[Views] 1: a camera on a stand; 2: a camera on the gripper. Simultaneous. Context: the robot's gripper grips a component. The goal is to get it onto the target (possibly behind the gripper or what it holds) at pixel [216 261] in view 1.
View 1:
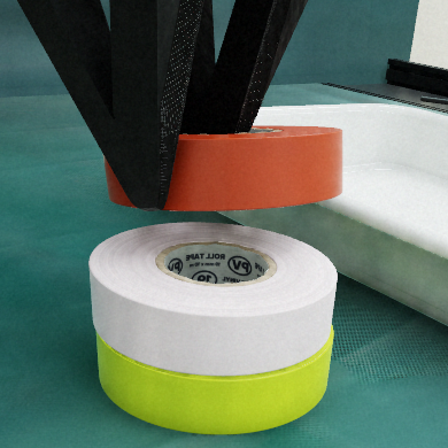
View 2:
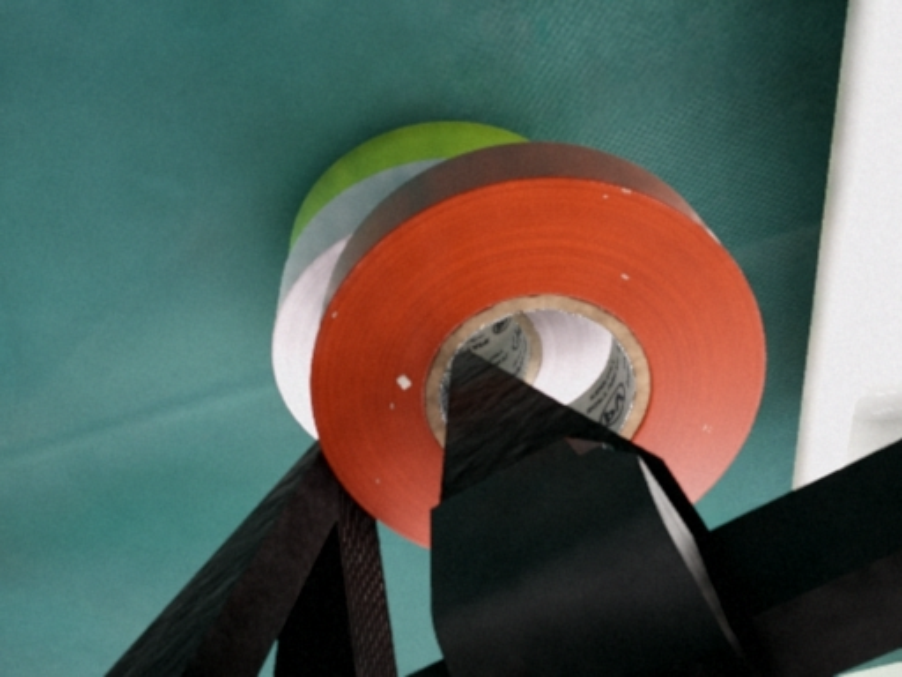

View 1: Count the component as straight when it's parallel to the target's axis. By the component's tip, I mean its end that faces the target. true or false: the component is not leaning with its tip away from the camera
true
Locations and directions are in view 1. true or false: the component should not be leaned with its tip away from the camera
false
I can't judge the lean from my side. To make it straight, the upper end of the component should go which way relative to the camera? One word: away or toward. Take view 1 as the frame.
toward
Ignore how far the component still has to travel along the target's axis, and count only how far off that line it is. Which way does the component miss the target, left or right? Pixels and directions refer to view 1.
right
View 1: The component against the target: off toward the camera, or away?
away
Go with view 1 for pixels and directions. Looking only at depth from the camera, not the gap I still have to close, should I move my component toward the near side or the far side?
Toward the near side.
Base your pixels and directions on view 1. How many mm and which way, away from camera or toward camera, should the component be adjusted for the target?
21 mm toward the camera.
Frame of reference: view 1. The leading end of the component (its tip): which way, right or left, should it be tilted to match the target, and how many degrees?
Left, 6°
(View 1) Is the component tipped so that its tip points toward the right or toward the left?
Its tip points toward the right.
